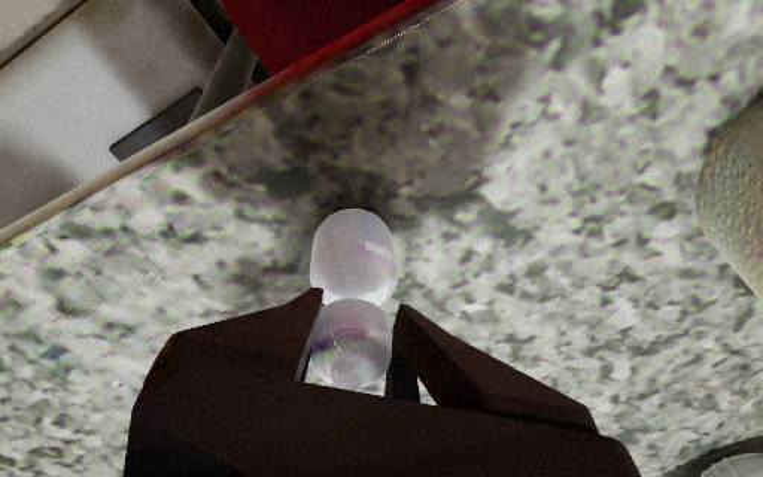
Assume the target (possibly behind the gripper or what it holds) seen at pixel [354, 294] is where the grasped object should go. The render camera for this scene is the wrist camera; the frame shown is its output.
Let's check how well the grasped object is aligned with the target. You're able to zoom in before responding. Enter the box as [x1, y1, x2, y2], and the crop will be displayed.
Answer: [230, 190, 470, 430]
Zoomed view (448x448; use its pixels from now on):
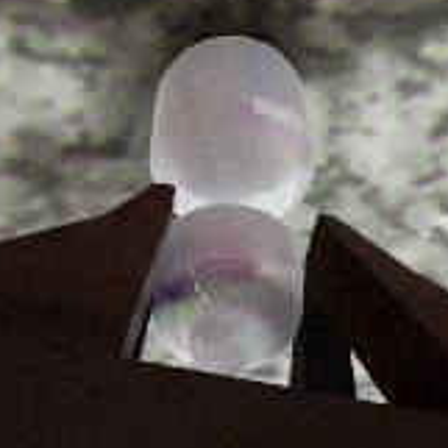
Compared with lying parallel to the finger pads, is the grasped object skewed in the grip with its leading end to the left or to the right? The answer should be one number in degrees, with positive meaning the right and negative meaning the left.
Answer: -0.3
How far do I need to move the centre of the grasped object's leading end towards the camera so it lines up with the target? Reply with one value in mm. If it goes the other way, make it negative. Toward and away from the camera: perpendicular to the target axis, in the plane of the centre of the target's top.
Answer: -7.3
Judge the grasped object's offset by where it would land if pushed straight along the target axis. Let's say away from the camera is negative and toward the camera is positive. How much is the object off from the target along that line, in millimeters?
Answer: +7.3 mm
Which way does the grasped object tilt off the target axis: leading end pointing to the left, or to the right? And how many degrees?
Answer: 4.4° right
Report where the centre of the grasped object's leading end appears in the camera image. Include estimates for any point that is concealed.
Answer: (230, 257)
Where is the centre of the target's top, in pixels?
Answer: (233, 196)
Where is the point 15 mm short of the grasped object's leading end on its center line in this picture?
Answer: (223, 331)
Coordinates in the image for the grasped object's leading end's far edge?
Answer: (231, 311)
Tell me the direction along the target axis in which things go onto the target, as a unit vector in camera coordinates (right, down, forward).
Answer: [-0.05, -0.58, 0.81]
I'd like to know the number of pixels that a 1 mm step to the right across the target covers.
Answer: 5.8
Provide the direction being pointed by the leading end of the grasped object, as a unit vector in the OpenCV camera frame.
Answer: [0.02, -0.57, 0.82]
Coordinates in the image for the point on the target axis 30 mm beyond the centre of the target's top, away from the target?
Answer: (237, 328)
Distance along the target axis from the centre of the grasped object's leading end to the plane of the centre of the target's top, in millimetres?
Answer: 22.5 mm
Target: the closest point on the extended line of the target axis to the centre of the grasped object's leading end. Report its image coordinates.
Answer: (236, 291)
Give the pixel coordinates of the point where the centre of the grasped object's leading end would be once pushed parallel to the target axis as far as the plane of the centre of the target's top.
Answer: (228, 163)
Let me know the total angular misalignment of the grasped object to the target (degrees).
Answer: 4.6
